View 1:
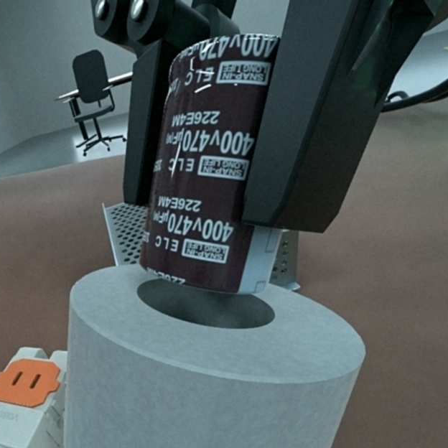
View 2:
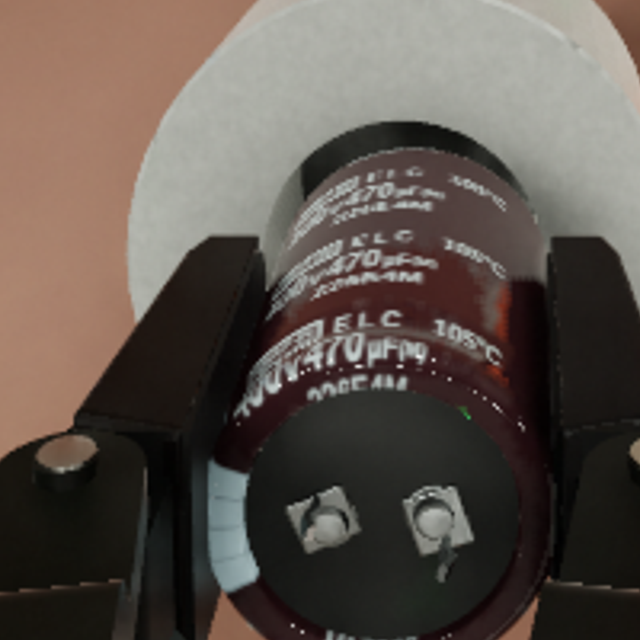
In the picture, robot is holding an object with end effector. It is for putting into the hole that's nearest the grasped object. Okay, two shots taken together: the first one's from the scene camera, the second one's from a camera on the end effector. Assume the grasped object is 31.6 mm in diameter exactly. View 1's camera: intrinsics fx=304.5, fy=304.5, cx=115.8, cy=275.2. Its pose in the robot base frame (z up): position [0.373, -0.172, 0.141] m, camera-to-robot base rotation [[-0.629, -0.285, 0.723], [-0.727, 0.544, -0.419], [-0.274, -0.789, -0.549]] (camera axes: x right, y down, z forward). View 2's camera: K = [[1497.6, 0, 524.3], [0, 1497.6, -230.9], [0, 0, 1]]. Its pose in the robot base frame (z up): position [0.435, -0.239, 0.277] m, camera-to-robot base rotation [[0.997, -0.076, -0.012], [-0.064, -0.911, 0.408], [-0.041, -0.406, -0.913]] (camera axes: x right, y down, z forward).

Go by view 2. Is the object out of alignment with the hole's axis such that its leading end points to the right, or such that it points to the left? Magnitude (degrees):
1° left
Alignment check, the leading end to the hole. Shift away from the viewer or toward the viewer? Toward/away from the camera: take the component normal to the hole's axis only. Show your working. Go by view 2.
View 2: leading end at [415, 273], hole at [402, 257]
View 1: leading end at [199, 275], hole at [202, 298]
Let g be the gap along the axis, d the offset away from view 2's camera, and s the offset to the right in view 2
s ≈ 1.9 mm
In view 2 it looks 1.4 mm out along the axis: 0.37 g + 0.93 d - 0.01 s = 1.4
In view 1 it looks 5.6 mm out along the axis: 0.95 g + 0.22 d + 0.24 s = 5.6
Solving: g = 5.6 mm, d = -0.7 mm
Answer: away
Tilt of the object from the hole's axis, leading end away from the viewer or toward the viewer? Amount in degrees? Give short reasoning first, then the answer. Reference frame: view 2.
If it were straight, the object would be seen about 22° from end-on
It's seen about 26° from end-on
Its tail end leans 26 - 22 = 4° away from the viewer, so its leading end points toward the viewer
Answer: 4° toward
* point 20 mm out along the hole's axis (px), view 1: [216, 219]
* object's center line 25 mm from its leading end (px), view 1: [221, 173]
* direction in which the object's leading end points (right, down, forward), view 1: [-0.14, 0.96, 0.24]
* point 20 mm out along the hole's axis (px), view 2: [387, 328]
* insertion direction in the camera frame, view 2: [0.00, -0.06, 1.00]
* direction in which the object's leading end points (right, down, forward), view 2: [-0.01, -0.13, 0.99]
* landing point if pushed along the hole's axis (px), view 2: [418, 255]
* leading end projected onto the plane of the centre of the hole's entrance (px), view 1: [195, 295]
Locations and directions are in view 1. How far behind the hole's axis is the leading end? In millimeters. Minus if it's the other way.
+0.9
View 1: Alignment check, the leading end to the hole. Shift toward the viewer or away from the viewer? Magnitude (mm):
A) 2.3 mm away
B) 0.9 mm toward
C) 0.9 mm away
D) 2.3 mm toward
B
